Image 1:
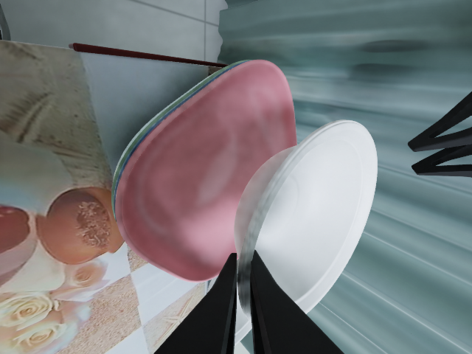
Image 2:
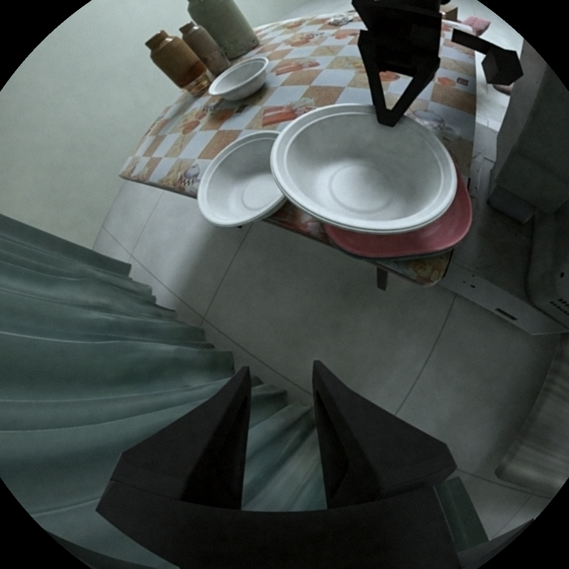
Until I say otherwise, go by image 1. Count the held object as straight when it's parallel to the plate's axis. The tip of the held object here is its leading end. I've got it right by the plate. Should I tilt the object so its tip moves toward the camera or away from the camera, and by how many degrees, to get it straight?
Tip toward the camera, 12°

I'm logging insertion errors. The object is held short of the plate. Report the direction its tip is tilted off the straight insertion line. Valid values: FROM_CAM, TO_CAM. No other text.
FROM_CAM

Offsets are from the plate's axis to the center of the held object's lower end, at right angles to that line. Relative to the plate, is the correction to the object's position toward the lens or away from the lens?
Toward the lens

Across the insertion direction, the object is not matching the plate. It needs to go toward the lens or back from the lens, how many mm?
Toward the lens, 31.9 mm.
